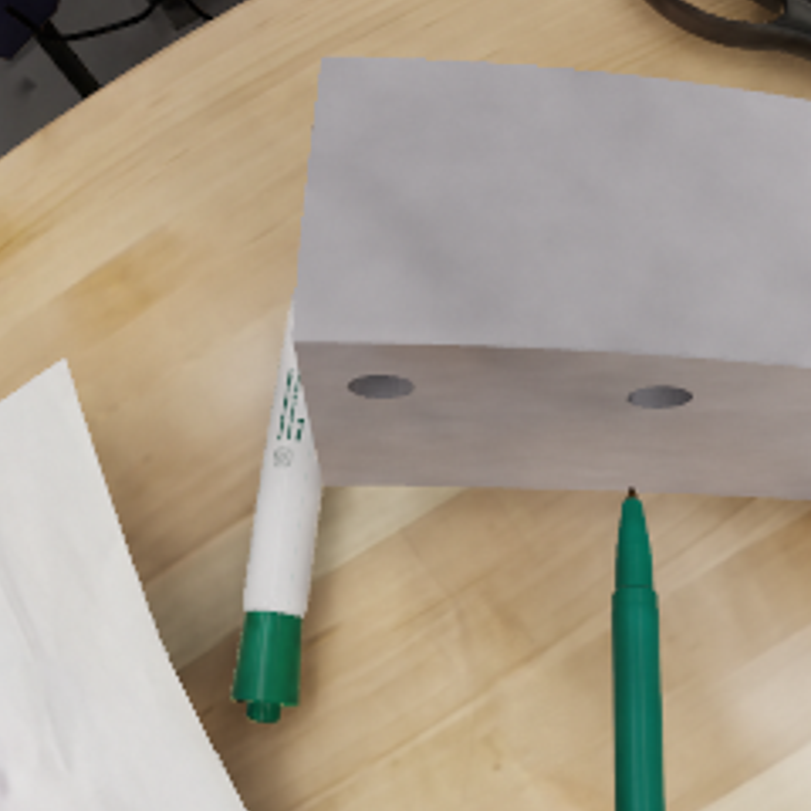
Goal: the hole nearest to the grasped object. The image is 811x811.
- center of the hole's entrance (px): (659, 397)
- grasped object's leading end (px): (631, 486)
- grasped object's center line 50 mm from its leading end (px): (638, 754)
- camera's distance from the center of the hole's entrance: 20.2 cm
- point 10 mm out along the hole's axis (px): (661, 448)
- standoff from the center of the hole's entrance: 17.4 mm
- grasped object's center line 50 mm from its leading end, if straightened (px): (638, 763)
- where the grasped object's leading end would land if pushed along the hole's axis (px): (629, 397)

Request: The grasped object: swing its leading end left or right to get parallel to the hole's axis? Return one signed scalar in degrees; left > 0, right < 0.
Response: 0

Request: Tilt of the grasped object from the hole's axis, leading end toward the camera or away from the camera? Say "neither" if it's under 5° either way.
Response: away

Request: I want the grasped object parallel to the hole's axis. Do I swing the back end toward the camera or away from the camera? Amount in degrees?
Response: away, 13°

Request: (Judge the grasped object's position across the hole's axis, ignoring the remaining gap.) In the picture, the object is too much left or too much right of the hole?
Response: Too much left
